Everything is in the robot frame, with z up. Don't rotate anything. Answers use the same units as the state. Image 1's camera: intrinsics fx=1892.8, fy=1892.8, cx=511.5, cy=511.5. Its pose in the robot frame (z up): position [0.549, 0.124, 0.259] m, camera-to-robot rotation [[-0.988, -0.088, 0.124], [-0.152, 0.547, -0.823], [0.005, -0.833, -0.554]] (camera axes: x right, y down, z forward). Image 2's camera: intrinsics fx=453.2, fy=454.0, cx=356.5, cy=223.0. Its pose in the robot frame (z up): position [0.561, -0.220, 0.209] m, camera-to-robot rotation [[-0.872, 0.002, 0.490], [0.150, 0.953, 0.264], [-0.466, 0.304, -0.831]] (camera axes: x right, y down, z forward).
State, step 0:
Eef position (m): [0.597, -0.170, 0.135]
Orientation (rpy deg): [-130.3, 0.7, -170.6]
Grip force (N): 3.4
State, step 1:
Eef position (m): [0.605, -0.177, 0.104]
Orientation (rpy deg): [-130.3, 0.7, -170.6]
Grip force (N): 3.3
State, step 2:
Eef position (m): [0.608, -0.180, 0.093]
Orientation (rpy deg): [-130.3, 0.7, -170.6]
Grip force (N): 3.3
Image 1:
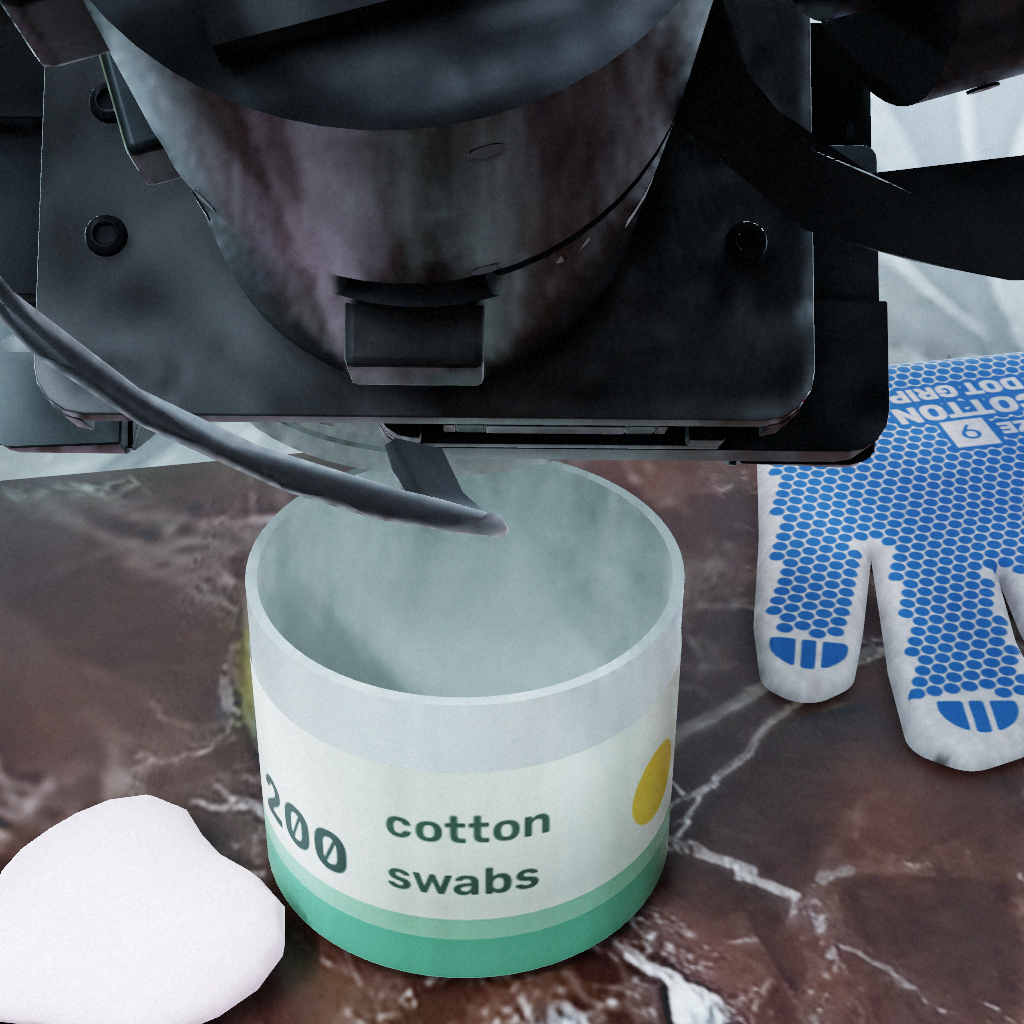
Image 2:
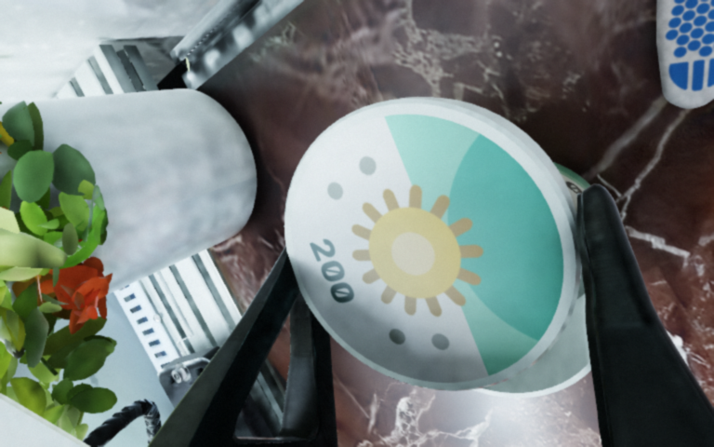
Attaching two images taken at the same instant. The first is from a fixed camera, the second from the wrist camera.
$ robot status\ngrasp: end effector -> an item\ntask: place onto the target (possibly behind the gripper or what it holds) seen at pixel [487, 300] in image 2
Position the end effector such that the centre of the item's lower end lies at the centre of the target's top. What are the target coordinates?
[0.598, -0.149, 0.069]

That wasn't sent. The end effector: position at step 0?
[0.597, -0.170, 0.135]

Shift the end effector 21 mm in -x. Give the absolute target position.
[0.587, -0.180, 0.093]
